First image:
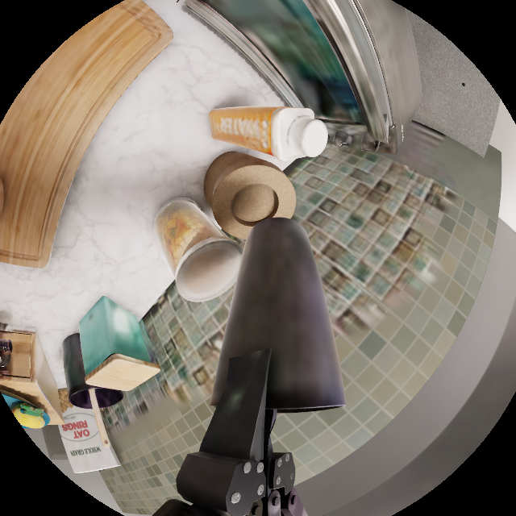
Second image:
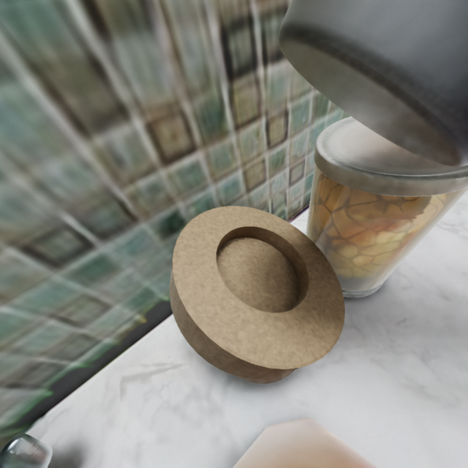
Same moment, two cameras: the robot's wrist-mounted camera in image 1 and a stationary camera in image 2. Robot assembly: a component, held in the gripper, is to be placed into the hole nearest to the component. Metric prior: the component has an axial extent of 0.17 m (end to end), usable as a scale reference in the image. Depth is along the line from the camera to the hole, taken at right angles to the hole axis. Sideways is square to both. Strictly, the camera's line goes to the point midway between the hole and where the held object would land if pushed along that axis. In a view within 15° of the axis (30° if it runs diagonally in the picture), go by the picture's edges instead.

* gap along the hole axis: 101.6 mm

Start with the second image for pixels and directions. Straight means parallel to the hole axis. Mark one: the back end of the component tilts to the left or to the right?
right
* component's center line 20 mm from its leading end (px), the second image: [422, 30]
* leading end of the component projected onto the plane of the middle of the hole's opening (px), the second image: [251, 268]
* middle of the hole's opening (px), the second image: [264, 261]
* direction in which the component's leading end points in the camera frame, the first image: [0.05, -0.70, 0.71]
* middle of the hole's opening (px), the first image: [255, 206]
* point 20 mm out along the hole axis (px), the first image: [256, 212]
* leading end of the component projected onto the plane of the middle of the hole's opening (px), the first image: [262, 201]
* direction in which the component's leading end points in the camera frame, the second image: [-0.47, 0.65, 0.60]
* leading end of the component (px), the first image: [277, 242]
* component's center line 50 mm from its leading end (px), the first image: [277, 276]
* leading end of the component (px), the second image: [359, 107]

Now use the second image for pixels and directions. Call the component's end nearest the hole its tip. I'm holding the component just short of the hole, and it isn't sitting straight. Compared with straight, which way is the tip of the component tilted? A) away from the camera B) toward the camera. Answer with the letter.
B

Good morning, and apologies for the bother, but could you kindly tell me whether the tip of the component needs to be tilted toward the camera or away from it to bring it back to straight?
Away

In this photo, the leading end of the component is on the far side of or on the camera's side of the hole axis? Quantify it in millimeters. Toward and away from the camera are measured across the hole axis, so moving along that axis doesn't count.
camera's side, 12.9 mm

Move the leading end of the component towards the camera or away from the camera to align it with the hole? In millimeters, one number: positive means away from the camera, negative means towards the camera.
12.9
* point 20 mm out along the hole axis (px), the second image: [276, 245]
